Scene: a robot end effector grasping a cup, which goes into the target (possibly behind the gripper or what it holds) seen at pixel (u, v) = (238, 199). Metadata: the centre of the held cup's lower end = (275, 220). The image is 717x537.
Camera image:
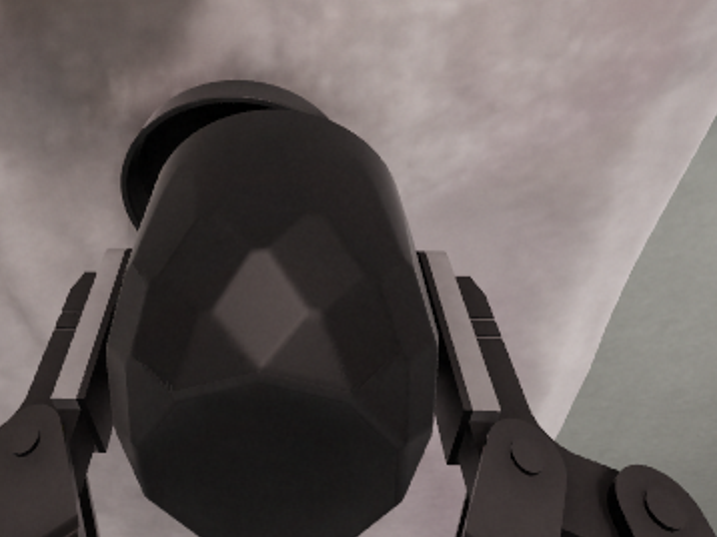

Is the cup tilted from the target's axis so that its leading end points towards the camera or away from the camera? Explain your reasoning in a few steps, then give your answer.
If it were straight, the cup would be seen about 45° from end-on
It's seen about 39° from end-on
Its rear end leans 45 - 39 = 6° towards the camera, so its leading end points away from the camera
Final answer: away

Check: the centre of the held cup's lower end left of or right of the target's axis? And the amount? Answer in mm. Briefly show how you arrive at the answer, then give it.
Leading end at (275, 220), target at (238, 199)
Gap along the axis ≈ 18.6 mm
Pushed straight in, it lands at (276, 179)
Its miss has a component of 36.3 px right
Scale that way ≈ 2.92 px/mm
Offset = 36.3 / 2.92 = 12.4 mm
Final answer: 12.4 mm right

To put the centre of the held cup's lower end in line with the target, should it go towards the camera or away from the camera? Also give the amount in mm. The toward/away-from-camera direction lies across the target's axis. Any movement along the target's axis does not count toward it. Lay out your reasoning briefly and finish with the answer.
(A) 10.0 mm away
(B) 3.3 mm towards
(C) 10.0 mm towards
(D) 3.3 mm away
Leading end at (275, 220), target at (238, 199)
Gap along the axis ≈ 18.6 mm
Pushed straight in, it lands at (276, 179)
Its miss has a component of 22.6 px towards the camera
Scale that way ≈ 2.27 px/mm
Offset = 22.6 / 2.27 = 10.0 mm
Final answer: A
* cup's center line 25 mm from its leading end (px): (273, 285)
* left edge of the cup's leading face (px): (152, 209)
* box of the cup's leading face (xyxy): [152, 109, 400, 313]
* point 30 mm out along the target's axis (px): (229, 271)
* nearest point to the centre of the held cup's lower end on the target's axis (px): (233, 240)
